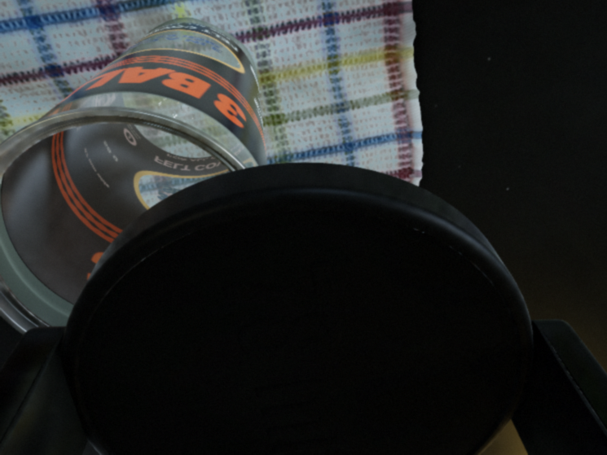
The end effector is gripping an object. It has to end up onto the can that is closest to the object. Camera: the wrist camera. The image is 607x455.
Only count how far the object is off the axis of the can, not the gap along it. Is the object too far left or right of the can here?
right
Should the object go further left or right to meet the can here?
left
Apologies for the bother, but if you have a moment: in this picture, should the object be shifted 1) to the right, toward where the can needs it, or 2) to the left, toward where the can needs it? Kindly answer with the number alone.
2
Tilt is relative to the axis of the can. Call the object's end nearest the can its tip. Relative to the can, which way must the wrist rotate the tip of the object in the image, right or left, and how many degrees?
Left, 3 degrees
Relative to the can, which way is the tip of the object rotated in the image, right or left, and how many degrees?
Right, 3 degrees
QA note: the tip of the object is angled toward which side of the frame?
Right
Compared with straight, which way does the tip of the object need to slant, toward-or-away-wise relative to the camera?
Away from the camera
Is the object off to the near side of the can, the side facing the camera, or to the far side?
near
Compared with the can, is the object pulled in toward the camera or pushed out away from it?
Pulled in
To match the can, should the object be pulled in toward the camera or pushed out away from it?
Pushed out
